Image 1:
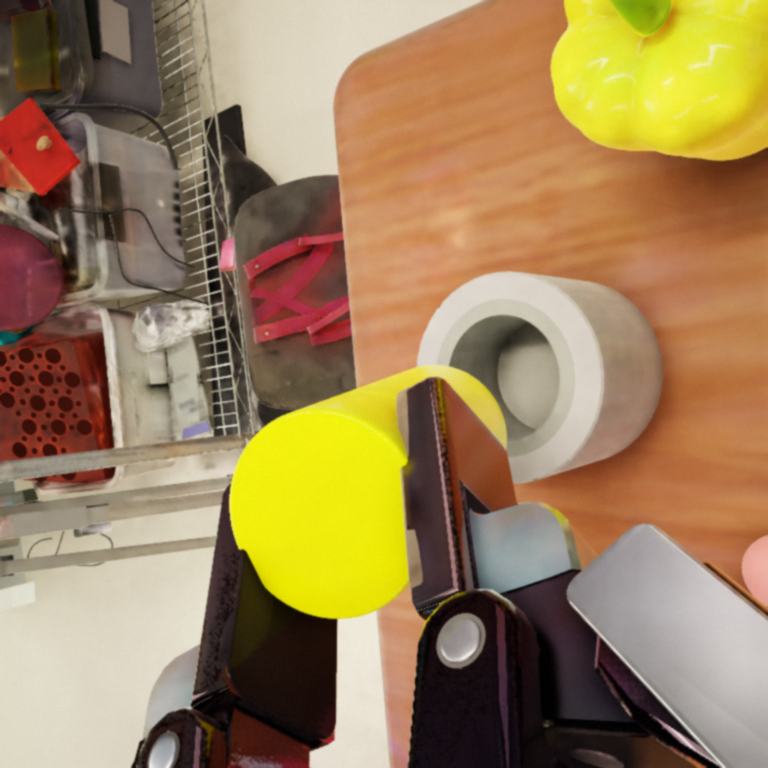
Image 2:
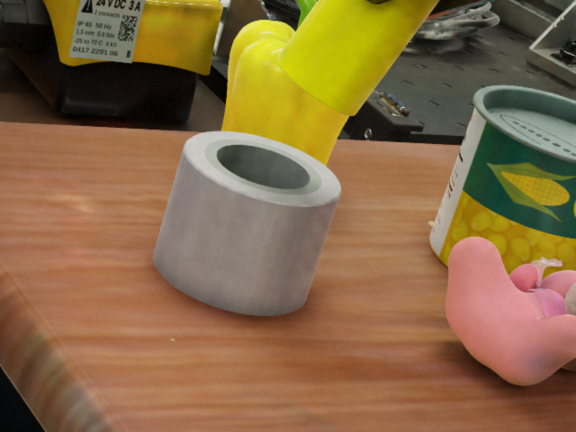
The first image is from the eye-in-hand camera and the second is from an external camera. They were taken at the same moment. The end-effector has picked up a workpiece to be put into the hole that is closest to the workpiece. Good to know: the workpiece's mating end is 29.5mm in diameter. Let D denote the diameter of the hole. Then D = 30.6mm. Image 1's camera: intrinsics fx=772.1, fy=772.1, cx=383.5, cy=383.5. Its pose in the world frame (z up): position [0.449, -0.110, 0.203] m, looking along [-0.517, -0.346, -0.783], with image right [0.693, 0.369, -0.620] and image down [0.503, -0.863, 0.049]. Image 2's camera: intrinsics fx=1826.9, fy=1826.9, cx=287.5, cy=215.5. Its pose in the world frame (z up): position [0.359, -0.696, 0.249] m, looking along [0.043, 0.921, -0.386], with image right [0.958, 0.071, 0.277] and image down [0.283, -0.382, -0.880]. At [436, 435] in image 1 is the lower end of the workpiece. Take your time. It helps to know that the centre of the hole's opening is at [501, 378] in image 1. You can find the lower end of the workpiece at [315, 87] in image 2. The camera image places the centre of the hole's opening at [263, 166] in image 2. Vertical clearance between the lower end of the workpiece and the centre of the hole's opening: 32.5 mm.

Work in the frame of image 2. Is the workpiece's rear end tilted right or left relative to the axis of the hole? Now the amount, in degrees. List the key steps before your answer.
Leading end at [315, 87]
20 mm back along its center line: [353, 34]
If it were straight, that would be at [334, 26]
The difference has a component of 20.9 px right
At about 3.34 px/mm, that's 20.9 / 3.34 = 6.3 mm
Its rear end leans asin(6.3 / 20) = 18° that way, so its leading end points left
Final answer: 18° right
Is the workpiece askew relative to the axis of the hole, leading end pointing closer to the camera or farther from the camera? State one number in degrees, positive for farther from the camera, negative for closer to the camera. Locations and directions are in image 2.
-6
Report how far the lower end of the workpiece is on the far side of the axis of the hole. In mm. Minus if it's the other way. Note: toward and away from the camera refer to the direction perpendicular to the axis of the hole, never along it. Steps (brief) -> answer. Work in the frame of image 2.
Image 2: leading end at [315, 87], hole at [263, 166]
Image 1: leading end at [436, 435], hole at [501, 378]
Let g be the gap along the axis, d the offset away from image 2's camera, and s the offset to the right in image 2
s ≈ 8.1 mm
In image 2 it looks 27.6 mm out along the axis: 0.93 g + 0.37 d = 27.6
In image 1 it looks 10.6 mm across the axis (down is positive): -0.81 d + 0.59 s = 10.6
Solving: g = 32.5 mm, d = -7.2 mm
Final answer: -7.2
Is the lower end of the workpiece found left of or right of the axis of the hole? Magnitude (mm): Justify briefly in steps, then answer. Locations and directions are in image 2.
Leading end at [315, 87], hole at [263, 166]
Gap along the axis ≈ 32.5 mm
Pushed straight in, it lands at [285, 182]
Its miss has a component of 26.1 px right
Scale that way ≈ 3.21 px/mm
Offset = 26.1 / 3.21 = 8.1 mm
Final answer: 8.1 mm right
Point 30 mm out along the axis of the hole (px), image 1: [429, 384]
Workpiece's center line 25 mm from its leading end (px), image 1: [398, 461]
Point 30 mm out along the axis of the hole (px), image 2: [290, 79]
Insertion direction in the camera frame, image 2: [-0.28, 0.88, 0.39]
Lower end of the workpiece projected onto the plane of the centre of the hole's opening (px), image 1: [513, 421]
